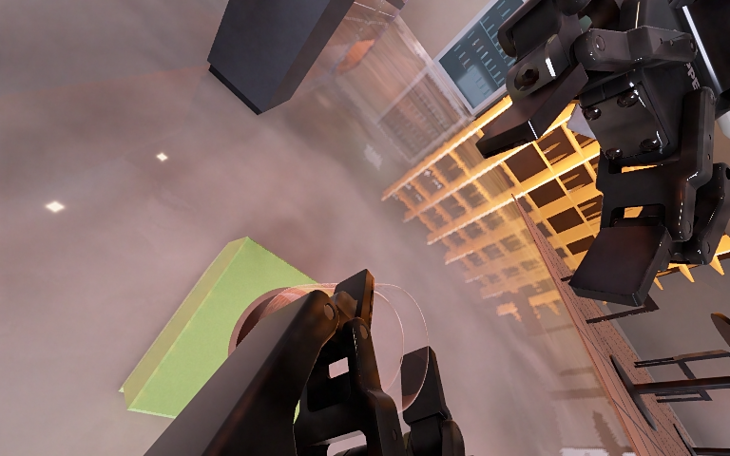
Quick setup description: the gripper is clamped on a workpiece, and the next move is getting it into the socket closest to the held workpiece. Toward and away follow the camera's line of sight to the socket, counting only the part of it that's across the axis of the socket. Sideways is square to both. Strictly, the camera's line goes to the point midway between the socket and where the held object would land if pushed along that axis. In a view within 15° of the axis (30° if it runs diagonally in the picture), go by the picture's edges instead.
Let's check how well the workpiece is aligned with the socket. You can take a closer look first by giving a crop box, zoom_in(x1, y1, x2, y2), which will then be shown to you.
zoom_in(180, 136, 500, 456)
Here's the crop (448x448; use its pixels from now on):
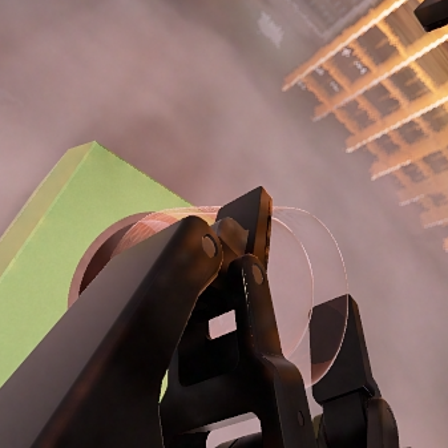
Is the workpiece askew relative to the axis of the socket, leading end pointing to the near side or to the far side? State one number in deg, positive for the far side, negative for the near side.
5
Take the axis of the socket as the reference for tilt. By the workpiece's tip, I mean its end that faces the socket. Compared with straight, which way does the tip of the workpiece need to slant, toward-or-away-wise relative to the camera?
Toward the camera
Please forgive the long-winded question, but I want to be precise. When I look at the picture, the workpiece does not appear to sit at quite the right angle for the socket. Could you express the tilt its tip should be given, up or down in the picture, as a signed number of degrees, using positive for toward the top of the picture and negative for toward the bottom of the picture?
+4°
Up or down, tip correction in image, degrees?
Up 4°
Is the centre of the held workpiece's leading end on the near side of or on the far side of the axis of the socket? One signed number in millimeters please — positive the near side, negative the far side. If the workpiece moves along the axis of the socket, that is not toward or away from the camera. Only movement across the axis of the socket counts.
4.9
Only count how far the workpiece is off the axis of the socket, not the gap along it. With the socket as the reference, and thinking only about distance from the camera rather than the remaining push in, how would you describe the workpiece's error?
Closer to the camera than the target
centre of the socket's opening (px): [145, 284]
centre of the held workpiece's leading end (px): [173, 280]
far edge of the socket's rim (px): [192, 298]
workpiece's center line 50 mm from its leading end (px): [229, 285]
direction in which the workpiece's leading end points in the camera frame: [-0.68, 0.26, 0.69]
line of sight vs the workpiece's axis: 30°
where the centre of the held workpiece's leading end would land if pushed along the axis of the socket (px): [142, 272]
